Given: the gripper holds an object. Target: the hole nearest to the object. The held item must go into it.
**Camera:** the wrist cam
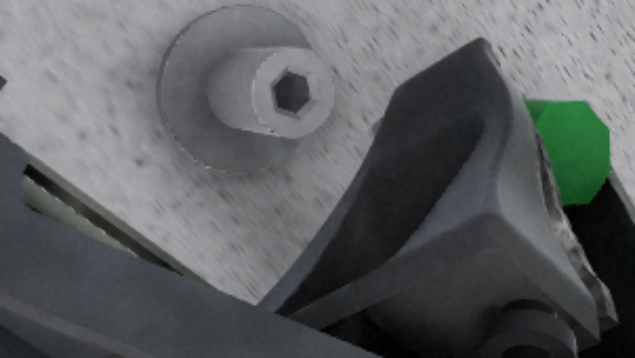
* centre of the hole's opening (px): (294, 92)
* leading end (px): (376, 129)
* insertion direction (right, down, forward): [-0.50, 0.09, 0.86]
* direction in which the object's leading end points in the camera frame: [-0.45, 0.11, 0.89]
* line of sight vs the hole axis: 23 deg
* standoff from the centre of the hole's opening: 25.8 mm
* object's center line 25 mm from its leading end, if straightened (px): (435, 137)
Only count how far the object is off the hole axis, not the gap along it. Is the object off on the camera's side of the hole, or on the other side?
the other side
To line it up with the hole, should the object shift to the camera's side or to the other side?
the camera's side
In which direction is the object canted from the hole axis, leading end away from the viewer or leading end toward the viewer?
away
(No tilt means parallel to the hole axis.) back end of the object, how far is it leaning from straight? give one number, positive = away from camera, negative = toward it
-4°
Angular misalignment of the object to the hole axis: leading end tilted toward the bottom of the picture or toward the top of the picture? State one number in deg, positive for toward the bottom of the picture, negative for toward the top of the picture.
0
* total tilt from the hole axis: 4 deg
